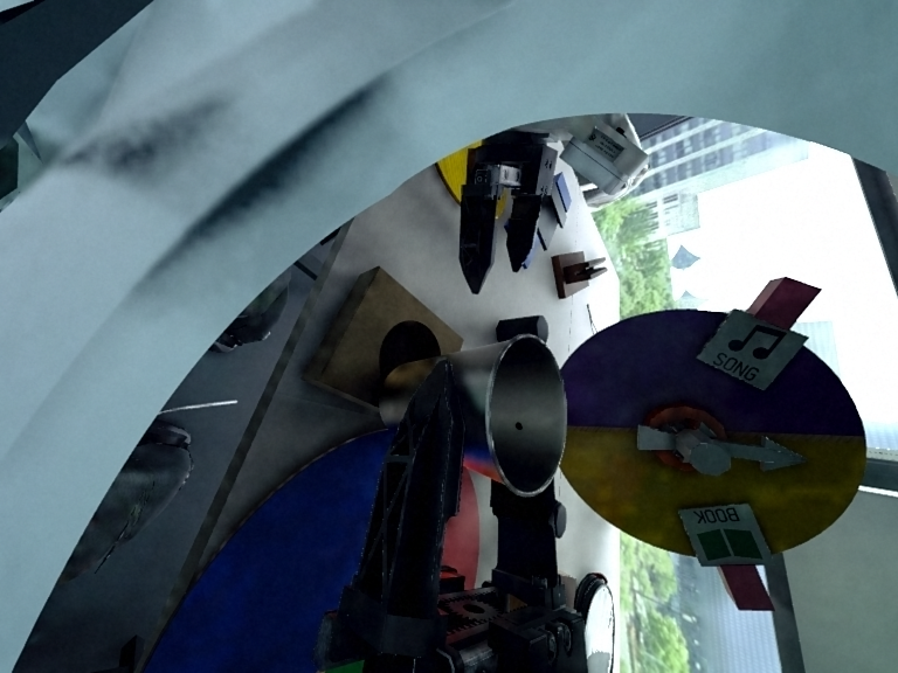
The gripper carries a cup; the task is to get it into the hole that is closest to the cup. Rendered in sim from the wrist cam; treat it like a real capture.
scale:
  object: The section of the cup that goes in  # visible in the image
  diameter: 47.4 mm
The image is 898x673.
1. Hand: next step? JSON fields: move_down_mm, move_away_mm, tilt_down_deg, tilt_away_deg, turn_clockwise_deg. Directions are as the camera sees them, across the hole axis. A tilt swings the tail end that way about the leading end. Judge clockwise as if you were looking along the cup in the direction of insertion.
{"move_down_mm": -24.4, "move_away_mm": 2.5, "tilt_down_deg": 2, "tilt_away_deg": 3, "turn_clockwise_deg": 0}
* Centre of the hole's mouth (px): [413, 359]
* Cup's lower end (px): [410, 399]
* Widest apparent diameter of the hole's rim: 80 px
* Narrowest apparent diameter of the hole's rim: 62 px
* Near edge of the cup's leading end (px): [378, 399]
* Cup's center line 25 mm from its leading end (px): [438, 401]
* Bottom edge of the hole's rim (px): [410, 400]
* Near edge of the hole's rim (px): [379, 355]
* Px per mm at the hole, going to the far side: 1.2
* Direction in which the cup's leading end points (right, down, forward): [-0.70, 0.11, 0.71]
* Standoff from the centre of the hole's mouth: 2.9 mm
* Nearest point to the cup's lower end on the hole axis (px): [416, 359]
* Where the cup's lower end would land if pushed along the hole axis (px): [407, 398]
